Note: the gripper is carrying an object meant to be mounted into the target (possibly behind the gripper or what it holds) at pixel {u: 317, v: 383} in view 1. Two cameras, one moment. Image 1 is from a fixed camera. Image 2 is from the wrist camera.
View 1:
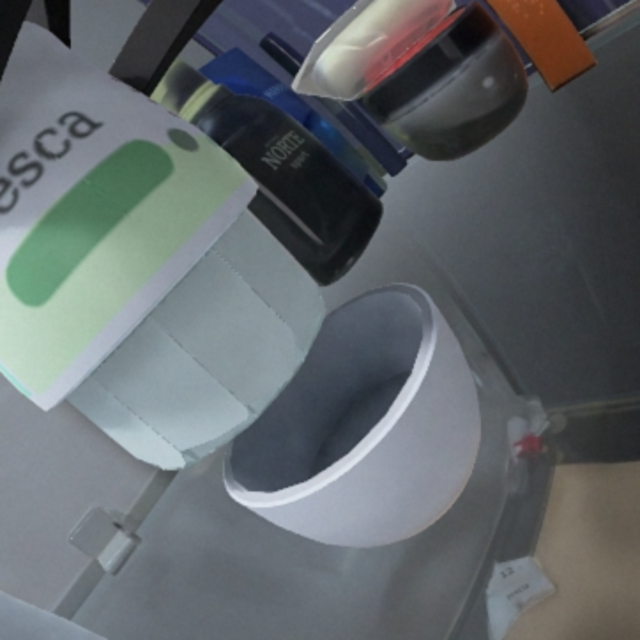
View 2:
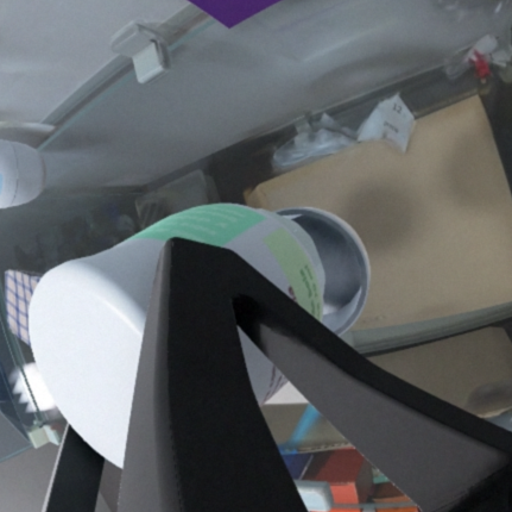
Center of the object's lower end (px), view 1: x=230, y=373
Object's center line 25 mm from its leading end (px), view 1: x=132, y=280
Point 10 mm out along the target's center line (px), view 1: x=281, y=349
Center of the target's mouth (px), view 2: x=296, y=280
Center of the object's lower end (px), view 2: x=258, y=275
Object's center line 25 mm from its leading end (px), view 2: x=223, y=301
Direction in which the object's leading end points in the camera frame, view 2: [0.49, -0.09, 0.86]
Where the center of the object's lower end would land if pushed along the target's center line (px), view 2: x=274, y=266
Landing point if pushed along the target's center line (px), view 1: x=279, y=416

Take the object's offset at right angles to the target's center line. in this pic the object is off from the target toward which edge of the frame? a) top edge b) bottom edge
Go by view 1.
b

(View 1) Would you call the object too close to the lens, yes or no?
No

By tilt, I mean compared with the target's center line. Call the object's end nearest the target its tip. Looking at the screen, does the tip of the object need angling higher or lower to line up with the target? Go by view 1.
Higher

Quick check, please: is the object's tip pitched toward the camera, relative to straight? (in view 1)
No

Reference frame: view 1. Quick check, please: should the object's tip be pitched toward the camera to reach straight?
Yes

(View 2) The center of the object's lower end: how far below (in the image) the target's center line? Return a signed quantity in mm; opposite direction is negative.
-4

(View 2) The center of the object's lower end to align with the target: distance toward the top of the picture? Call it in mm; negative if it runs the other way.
-4
